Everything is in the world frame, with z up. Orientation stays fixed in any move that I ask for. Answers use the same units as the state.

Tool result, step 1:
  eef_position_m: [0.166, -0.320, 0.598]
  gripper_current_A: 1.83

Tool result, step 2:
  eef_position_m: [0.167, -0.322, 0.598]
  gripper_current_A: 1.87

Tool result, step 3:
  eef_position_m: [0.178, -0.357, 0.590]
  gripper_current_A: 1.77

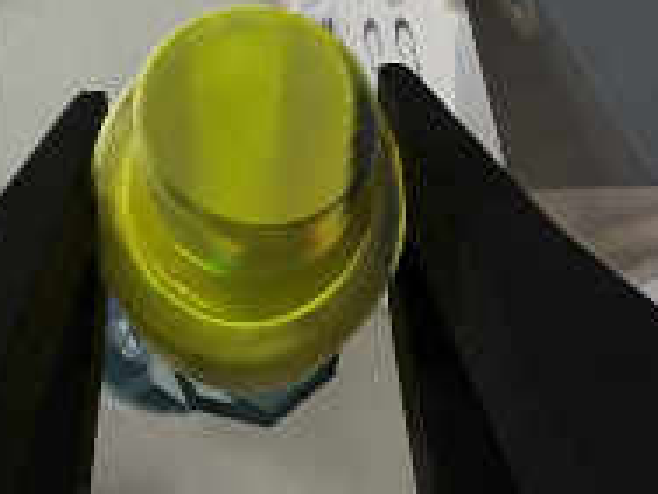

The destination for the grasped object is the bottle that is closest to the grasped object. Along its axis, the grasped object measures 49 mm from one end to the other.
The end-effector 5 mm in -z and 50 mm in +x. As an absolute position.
[0.228, -0.357, 0.585]
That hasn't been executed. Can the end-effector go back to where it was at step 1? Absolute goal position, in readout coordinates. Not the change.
[0.166, -0.320, 0.598]
